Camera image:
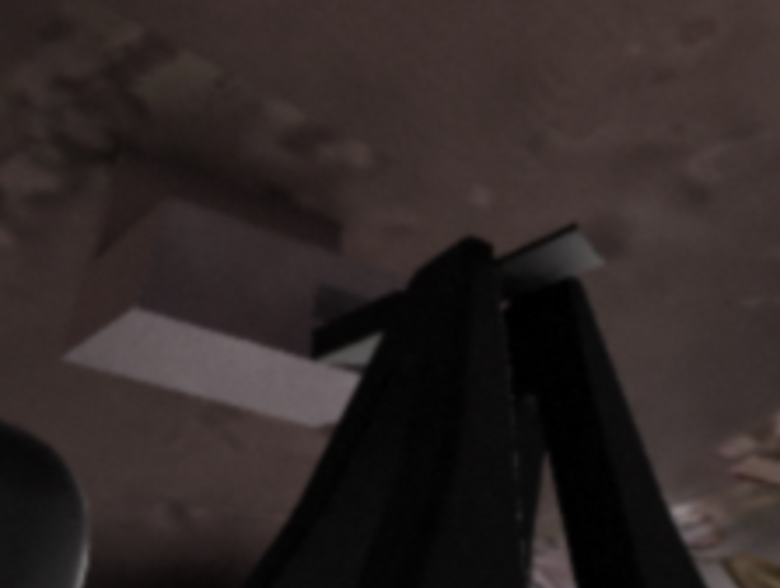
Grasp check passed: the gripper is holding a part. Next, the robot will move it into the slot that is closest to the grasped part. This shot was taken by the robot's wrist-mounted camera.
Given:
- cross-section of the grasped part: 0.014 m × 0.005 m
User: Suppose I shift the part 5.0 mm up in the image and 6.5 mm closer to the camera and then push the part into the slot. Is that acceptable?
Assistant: No. That move goes the wrong way. Twist the part 13° clockwise, as seen from its back end. Move the part 5.0 mm up in the image and 6.5 mm farther from the camera. Then push it straight in.

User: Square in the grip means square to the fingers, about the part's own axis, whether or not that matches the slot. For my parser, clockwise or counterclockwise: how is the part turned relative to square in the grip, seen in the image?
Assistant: counterclockwise

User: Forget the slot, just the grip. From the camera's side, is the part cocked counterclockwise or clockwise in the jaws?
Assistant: counterclockwise

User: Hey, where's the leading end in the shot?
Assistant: (350, 348)

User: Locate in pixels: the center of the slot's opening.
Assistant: (355, 312)

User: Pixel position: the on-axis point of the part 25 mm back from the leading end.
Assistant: (425, 317)

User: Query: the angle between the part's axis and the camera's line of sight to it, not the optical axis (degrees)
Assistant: 26

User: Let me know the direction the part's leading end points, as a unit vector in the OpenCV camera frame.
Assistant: [-0.55, 0.36, 0.76]

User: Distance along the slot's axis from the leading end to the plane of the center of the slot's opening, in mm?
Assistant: 6.4 mm
